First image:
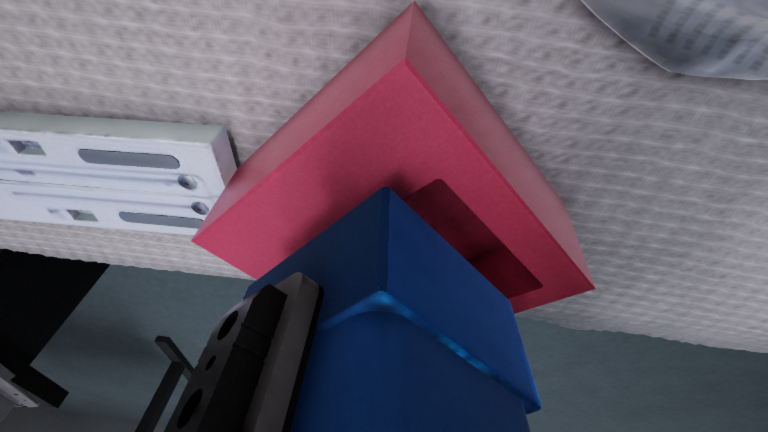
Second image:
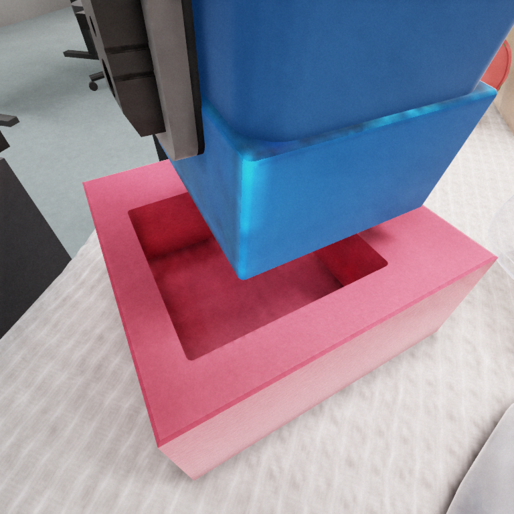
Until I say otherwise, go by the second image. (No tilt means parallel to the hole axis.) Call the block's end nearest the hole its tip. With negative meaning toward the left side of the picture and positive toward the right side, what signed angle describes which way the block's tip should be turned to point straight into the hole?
+5°
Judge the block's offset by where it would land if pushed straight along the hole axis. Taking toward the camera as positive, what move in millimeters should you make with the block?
11.9 mm
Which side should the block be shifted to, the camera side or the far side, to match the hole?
The camera side, 11.9 mm.
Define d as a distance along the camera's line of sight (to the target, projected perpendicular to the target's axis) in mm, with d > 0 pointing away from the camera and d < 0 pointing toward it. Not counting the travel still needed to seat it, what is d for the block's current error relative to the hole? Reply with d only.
11.9
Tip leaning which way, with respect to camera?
Away from the camera.
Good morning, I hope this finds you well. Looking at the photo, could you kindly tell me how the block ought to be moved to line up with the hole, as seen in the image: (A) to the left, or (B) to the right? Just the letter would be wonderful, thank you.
A
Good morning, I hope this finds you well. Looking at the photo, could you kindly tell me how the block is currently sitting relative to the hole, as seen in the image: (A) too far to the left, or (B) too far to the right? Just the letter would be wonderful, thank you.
B
